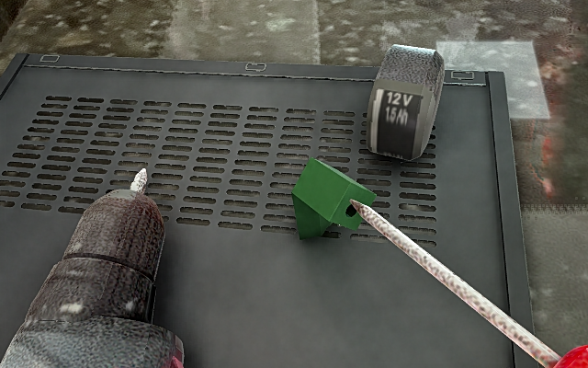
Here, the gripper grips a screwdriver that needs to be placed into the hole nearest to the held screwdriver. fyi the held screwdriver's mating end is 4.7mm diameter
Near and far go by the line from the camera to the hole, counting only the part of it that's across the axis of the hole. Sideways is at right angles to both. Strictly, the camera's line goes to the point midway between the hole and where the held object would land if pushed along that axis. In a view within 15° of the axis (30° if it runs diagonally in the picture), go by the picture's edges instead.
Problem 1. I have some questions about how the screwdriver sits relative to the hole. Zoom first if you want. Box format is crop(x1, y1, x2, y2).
crop(310, 170, 420, 280)
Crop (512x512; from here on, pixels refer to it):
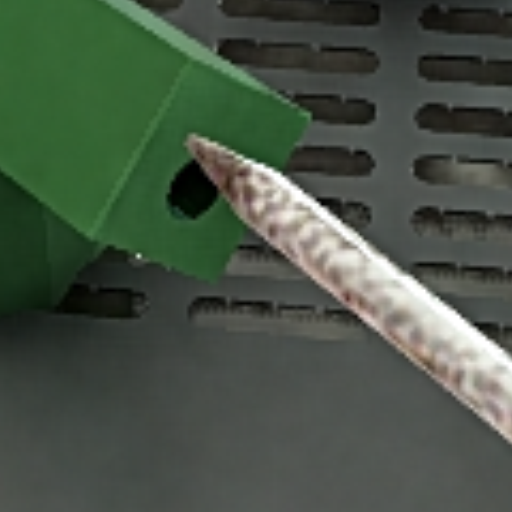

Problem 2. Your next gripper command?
Tilt the screwdriver's back end 4 degrees up in the image, pivoting on its leading end. Move the screwdriver 3.2 mm down in the image and 9.2 mm away from the camera. Then guide it straight in.
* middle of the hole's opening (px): (195,188)
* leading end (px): (190,140)
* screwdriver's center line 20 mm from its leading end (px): (348,268)
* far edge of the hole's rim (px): (214,201)
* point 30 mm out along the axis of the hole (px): (437,360)
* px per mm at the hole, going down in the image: 11.3
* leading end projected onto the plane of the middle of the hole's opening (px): (160,119)
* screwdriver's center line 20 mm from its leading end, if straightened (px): (353,252)
